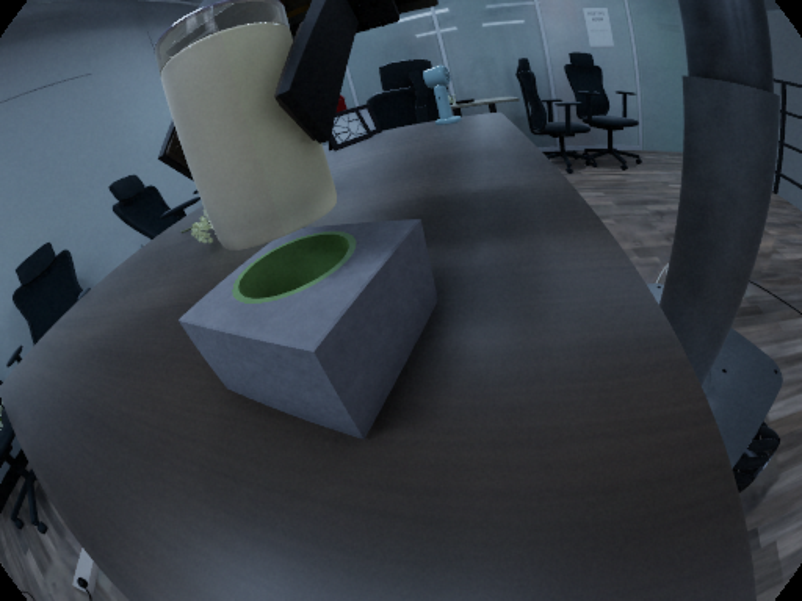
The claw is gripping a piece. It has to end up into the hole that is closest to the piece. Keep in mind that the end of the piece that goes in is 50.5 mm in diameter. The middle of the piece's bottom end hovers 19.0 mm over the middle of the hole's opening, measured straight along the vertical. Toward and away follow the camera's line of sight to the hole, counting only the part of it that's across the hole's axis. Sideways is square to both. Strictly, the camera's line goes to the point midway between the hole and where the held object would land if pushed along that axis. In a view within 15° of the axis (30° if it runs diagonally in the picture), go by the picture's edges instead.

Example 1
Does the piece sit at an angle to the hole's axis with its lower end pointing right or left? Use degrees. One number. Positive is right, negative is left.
-1
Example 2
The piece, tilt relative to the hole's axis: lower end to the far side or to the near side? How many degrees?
near side, 1 degree
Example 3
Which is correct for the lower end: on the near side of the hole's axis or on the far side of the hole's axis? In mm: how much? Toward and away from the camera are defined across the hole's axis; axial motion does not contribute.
near side, 2 mm
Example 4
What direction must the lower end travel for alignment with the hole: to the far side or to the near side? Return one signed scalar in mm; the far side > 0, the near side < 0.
2
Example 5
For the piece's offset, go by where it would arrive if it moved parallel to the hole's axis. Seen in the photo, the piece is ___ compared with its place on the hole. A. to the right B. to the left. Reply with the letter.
A
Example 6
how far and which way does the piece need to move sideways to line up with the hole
2 mm left
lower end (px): (279, 221)
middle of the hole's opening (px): (292, 262)
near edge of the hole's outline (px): (302, 286)
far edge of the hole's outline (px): (285, 245)
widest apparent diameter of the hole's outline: 120 px
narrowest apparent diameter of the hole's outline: 44 px
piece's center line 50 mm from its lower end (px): (239, 104)
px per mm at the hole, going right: 2.3
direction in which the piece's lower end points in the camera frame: [0.22, 0.81, 0.54]
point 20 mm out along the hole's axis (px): (274, 220)
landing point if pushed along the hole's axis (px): (296, 262)
